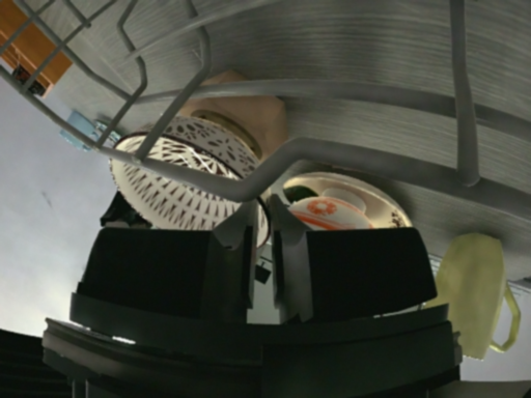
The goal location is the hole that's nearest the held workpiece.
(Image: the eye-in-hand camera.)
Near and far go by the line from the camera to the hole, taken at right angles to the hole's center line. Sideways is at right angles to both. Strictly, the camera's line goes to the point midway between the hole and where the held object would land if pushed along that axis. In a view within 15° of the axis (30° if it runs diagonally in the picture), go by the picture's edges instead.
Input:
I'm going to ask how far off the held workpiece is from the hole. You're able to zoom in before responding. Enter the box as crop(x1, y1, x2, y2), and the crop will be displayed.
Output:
crop(120, 100, 290, 270)
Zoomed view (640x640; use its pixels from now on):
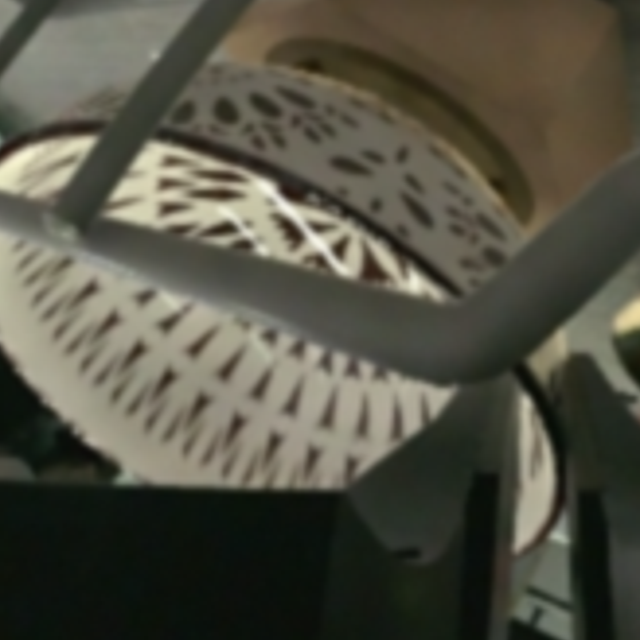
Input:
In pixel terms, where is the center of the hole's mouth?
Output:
(393, 145)
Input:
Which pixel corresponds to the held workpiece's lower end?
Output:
(367, 180)
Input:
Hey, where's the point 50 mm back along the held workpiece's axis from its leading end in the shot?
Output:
(257, 359)
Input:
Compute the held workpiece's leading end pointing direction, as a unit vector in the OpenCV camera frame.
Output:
[0.26, -0.76, 0.60]
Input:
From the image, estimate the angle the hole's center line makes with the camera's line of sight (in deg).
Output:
67 degrees
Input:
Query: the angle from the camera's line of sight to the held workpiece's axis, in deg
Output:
47 degrees
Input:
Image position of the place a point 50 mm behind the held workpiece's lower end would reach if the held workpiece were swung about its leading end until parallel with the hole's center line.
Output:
(239, 386)
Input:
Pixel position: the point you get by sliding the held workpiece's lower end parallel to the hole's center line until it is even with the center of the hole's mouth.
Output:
(391, 143)
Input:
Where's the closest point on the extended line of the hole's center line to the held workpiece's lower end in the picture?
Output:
(368, 182)
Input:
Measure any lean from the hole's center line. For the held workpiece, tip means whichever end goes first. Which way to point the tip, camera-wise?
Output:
Toward the camera.
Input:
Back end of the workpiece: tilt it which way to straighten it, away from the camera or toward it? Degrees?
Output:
Away from the camera, 23°
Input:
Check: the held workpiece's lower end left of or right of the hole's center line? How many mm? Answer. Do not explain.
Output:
left, 1 mm
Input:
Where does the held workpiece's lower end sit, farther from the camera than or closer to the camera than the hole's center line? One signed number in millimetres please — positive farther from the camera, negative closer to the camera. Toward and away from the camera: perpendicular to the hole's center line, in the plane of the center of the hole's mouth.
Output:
0
